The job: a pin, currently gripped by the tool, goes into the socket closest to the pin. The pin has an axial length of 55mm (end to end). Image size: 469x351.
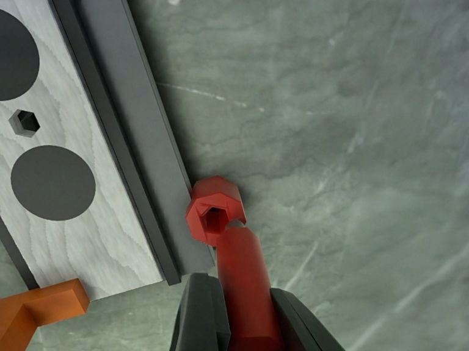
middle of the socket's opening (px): (216, 220)
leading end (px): (234, 224)
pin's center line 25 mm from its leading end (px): (241, 270)
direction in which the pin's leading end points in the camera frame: [-0.07, -0.36, 0.93]
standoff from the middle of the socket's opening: 2.0 mm
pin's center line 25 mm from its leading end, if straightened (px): (242, 269)
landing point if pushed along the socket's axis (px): (233, 221)
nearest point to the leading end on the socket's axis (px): (216, 223)
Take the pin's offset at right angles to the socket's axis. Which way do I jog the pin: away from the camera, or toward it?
toward
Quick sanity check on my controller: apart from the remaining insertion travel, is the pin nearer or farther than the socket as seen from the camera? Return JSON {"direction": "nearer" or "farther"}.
{"direction": "farther"}
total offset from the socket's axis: 5.5 mm
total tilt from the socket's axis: 1°
